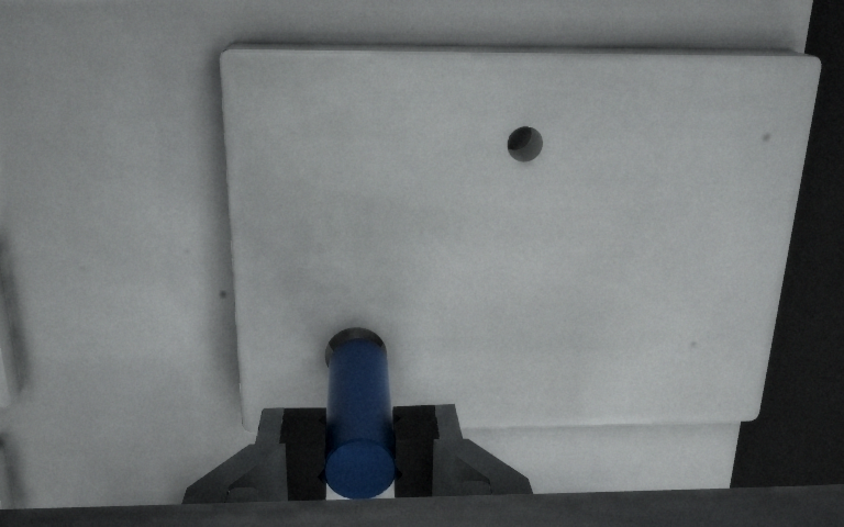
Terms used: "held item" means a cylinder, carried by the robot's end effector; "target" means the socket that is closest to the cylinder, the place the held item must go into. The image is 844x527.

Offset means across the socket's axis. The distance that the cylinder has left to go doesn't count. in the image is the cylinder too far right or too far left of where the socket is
too far right

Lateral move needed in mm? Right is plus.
-0.6 mm

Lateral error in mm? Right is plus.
0.6 mm

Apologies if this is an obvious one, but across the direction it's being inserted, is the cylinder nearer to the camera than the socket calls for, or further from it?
further

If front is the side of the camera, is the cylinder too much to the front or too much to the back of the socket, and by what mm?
Too much to the back, 1.8 mm.

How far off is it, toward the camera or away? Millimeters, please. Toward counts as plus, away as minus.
-1.8 mm
